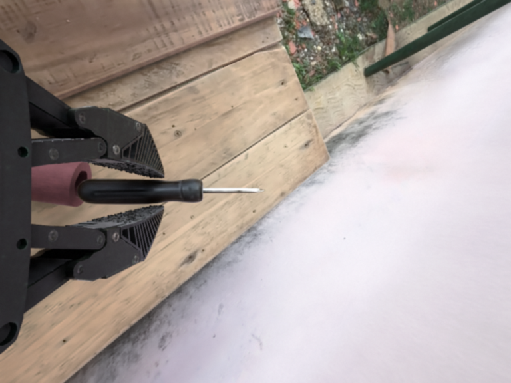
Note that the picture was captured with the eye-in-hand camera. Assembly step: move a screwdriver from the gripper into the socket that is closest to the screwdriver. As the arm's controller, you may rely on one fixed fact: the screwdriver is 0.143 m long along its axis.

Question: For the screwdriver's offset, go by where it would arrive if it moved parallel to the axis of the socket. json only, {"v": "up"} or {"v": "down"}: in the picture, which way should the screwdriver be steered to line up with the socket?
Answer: {"v": "up"}
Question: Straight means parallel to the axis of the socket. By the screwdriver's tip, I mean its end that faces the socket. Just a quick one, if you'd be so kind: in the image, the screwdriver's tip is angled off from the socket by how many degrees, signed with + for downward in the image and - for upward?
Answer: +10°
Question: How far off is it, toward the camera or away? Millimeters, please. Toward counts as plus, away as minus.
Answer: +9.5 mm
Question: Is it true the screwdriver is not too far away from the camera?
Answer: Yes
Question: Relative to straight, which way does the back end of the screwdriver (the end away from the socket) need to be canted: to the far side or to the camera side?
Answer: Far side
